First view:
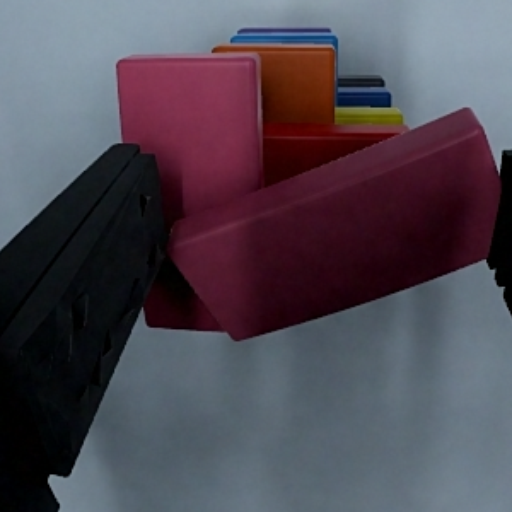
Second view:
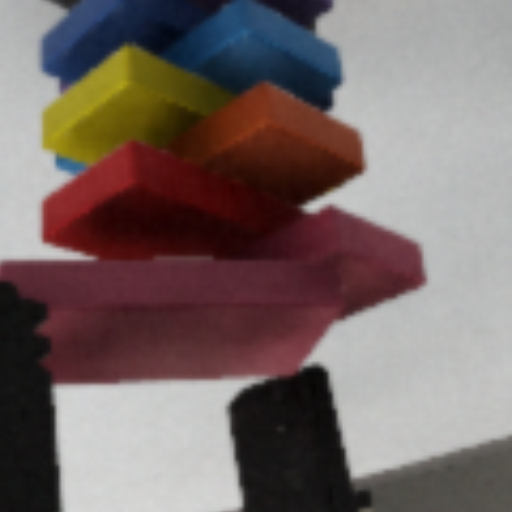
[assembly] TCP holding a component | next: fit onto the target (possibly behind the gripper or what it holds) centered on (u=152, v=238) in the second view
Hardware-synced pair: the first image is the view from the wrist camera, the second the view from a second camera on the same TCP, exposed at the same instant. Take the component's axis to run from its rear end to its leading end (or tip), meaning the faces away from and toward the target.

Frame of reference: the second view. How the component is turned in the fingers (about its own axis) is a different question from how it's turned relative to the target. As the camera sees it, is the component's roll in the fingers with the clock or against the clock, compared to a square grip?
against the clock
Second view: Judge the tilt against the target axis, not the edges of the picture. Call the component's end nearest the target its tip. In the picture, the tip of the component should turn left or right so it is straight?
right
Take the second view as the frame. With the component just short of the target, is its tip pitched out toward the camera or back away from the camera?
Back away from the camera
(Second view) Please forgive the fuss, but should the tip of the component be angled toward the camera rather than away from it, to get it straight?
Yes
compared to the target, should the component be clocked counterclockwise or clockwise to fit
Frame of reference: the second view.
clockwise
